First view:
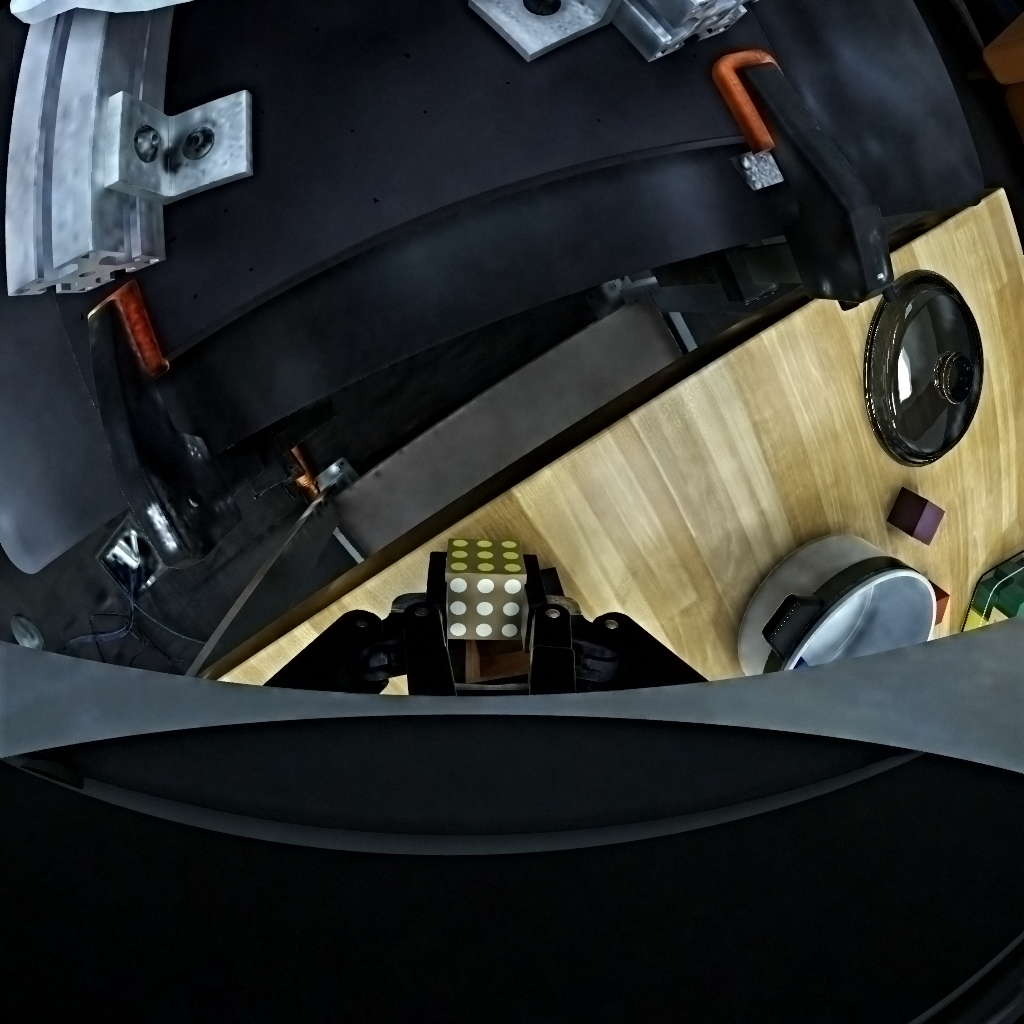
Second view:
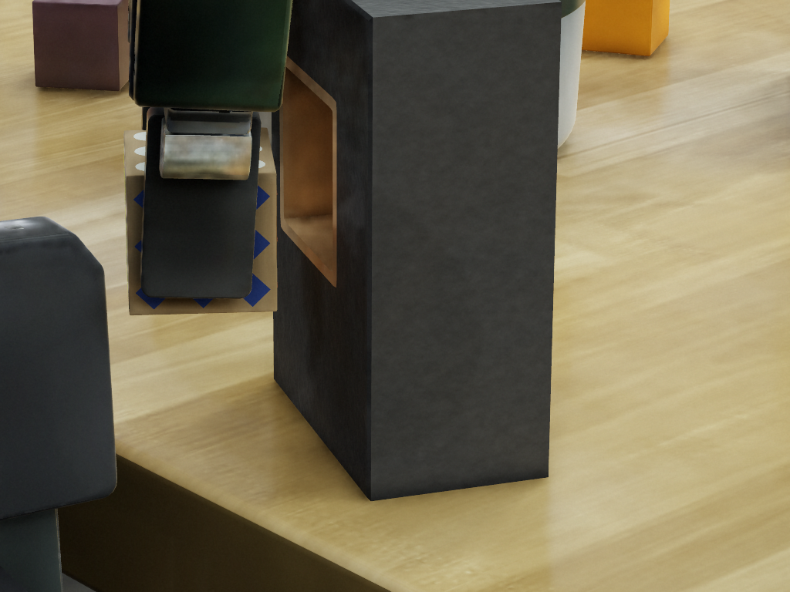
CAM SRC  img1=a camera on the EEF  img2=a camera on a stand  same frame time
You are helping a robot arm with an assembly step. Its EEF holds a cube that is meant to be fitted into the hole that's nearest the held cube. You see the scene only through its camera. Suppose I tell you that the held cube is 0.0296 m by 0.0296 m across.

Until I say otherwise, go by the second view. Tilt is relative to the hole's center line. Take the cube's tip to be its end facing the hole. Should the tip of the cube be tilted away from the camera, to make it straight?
Yes
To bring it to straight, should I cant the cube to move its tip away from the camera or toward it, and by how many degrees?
Tip away from the camera, 12°
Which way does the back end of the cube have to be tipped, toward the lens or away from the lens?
Toward the lens
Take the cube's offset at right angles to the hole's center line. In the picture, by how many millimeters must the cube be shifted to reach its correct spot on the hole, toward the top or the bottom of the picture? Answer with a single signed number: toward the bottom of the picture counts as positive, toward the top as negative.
-9.7 mm
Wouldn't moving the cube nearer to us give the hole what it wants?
No
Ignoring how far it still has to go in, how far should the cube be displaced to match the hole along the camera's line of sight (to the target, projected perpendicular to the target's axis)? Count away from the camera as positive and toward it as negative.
+7.7 mm
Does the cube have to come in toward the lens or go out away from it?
out
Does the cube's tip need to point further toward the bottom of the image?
No
